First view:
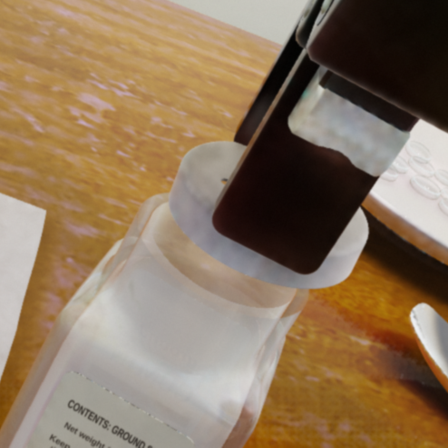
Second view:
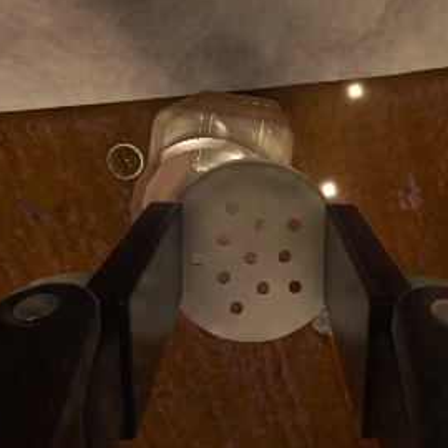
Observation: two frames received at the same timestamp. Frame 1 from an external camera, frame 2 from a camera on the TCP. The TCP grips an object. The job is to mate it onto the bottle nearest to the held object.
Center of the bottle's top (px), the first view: (224, 251)
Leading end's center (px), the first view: (261, 227)
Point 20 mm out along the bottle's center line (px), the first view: (272, 170)
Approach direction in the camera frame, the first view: [-0.44, 0.79, 0.43]
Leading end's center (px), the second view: (252, 241)
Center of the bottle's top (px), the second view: (208, 213)
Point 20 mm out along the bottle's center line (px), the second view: (196, 251)
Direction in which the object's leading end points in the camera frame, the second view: [-0.02, -0.05, 1.00]
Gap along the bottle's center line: 2.9 mm
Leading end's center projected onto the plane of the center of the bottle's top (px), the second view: (252, 236)
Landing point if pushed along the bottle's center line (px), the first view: (255, 238)
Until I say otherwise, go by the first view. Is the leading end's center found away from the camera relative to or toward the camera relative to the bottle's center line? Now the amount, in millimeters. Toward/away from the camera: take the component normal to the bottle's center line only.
Away, 11.6 mm
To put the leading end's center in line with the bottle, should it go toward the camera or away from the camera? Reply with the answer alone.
Toward
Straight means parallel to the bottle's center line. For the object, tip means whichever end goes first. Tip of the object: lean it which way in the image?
Left
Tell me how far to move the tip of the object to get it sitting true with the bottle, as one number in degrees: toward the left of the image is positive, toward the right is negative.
7°
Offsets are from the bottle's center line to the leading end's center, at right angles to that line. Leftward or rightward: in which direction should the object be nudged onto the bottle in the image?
Leftward
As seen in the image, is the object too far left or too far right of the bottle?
Too far right
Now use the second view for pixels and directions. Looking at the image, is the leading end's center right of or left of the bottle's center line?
Right
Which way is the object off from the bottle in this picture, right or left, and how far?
Right, 11.6 mm
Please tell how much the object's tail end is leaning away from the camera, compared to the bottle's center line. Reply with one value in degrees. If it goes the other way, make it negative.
-7
